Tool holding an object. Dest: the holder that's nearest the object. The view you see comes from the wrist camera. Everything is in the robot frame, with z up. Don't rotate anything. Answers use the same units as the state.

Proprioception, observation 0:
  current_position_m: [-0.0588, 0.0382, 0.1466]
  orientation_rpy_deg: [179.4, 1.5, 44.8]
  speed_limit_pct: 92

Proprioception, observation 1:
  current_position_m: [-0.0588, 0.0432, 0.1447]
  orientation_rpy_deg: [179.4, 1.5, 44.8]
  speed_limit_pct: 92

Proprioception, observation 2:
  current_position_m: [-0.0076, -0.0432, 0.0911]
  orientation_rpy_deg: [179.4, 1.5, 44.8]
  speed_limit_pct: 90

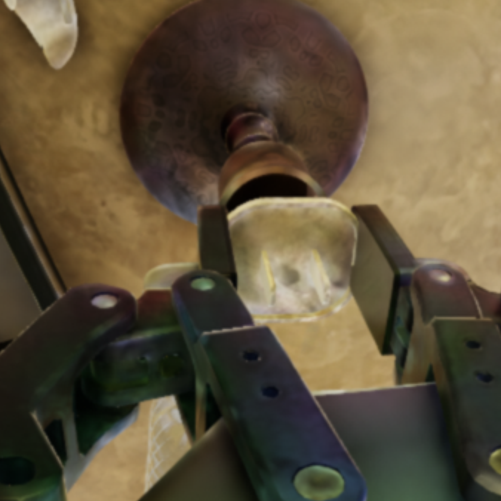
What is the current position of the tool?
[-0.0076, -0.0432, 0.0911]
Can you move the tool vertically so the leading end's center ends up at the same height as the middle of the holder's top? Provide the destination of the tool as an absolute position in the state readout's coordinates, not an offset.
[-0.0076, -0.0432, 0.0874]
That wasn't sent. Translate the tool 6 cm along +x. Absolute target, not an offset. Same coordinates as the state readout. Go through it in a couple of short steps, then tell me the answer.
Now at [-0.0076, -0.0432, 0.0911]
Move by [0.0600, 0.0000, 0.0000]
x: -0.0076 + 0.0600 = 0.0524
y: -0.0432 + 0.0000 = -0.0432
z: 0.0911 + 0.0000 = 0.0911
Final answer: [0.0524, -0.0432, 0.0911]
